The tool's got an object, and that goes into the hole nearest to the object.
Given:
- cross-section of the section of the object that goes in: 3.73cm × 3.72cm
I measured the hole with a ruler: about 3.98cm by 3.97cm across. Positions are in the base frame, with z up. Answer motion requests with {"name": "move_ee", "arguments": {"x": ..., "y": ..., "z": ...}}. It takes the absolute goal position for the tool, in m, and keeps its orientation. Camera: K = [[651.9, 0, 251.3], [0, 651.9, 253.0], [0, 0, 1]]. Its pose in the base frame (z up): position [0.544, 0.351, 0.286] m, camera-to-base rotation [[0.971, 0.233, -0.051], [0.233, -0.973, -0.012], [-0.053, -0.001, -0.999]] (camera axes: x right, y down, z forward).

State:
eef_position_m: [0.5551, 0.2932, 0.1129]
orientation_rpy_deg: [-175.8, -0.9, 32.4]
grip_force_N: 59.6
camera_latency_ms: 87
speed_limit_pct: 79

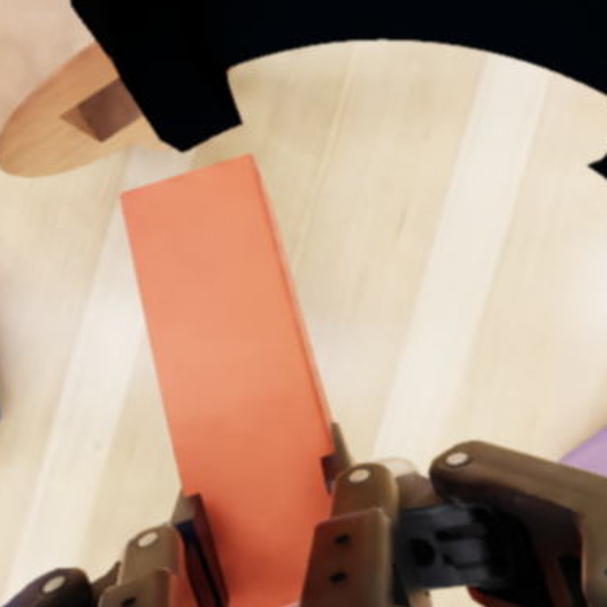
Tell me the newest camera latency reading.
87 ms
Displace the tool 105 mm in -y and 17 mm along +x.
{"name": "move_ee", "arguments": {"x": 0.5721, "y": 0.1882, "z": 0.1129}}
